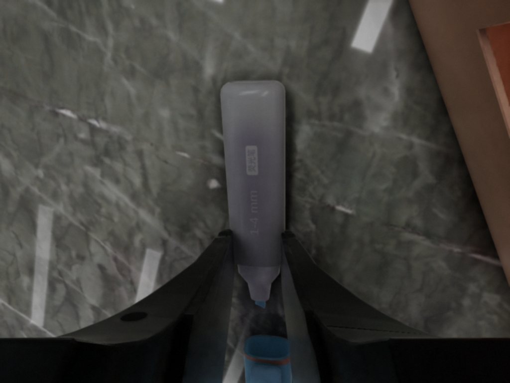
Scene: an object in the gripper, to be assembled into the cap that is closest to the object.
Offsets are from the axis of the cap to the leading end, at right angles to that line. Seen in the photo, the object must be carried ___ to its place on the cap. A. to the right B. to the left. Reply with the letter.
A
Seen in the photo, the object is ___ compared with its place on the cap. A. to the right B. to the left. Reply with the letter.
B
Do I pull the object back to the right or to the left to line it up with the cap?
right
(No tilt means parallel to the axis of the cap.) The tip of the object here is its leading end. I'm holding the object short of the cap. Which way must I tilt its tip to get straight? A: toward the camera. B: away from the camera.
A
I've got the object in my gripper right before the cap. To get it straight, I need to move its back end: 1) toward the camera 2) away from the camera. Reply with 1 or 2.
2
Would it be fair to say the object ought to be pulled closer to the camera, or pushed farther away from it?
pulled
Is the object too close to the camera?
No.
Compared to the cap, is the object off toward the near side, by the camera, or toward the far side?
Toward the far side, 3.1 mm.
